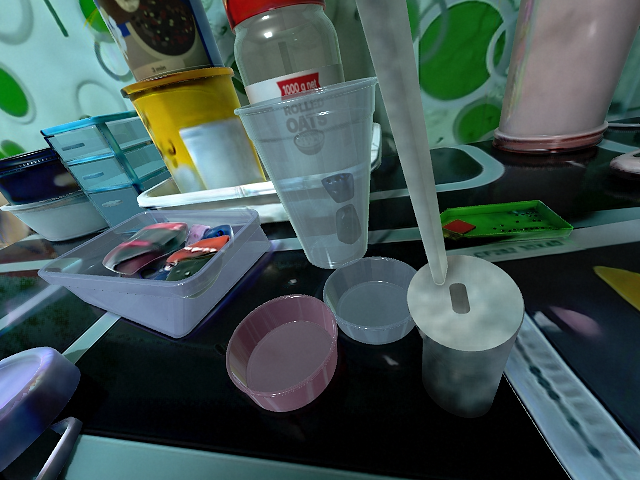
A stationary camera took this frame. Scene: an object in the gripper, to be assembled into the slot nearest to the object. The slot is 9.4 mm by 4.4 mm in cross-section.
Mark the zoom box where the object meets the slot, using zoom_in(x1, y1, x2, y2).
zoom_in(370, 200, 520, 350)
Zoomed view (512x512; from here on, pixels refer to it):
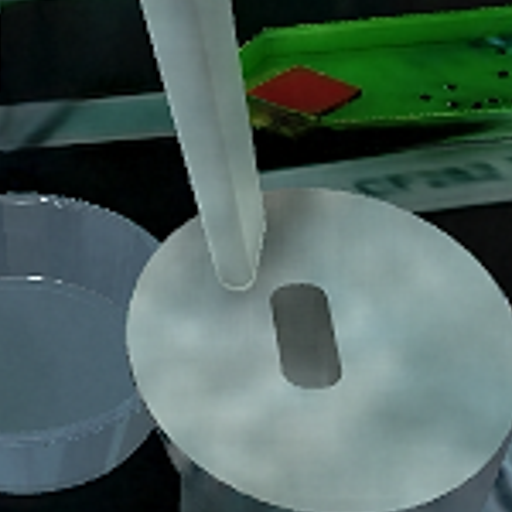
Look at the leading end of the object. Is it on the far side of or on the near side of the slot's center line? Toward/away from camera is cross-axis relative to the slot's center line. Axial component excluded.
far side
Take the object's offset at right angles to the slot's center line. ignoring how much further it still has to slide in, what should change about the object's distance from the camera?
make it closer
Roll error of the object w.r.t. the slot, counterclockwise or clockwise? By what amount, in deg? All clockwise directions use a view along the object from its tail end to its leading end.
clockwise, 17 deg
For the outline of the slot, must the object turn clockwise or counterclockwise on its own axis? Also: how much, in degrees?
counterclockwise, 17 deg
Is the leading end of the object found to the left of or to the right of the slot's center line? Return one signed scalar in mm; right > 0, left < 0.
-3.8
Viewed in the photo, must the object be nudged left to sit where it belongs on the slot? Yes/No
No
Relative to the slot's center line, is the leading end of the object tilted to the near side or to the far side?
far side
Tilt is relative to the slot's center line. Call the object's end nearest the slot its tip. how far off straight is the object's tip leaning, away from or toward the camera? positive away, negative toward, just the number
+3°
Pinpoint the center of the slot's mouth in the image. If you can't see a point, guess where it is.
(304, 334)
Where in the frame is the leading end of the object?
(242, 250)
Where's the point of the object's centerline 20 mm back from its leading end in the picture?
(218, 138)
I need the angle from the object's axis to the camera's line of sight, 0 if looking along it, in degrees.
25 deg
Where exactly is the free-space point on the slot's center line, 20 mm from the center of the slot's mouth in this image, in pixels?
(291, 219)
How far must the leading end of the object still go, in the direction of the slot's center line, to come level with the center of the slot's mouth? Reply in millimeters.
0.4 mm
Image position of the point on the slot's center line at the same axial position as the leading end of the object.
(304, 332)
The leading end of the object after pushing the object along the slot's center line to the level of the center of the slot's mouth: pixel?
(242, 252)
